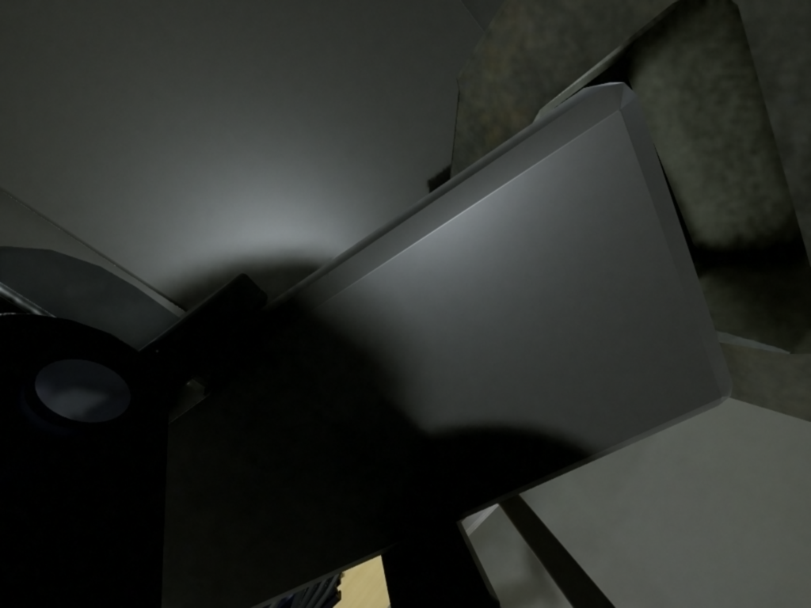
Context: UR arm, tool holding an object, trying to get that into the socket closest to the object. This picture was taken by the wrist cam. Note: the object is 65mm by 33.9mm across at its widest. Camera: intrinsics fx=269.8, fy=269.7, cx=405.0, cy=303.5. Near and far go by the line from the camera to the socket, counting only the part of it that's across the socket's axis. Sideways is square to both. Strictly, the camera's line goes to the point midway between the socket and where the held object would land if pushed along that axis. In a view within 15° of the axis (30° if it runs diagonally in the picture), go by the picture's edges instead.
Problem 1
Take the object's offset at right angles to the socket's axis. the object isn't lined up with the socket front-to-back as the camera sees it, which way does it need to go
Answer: forward, toward the camera
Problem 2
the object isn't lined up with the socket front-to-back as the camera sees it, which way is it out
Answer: back, away from the camera
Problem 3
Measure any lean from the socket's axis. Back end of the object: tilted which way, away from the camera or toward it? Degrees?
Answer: Away from the camera, 14°
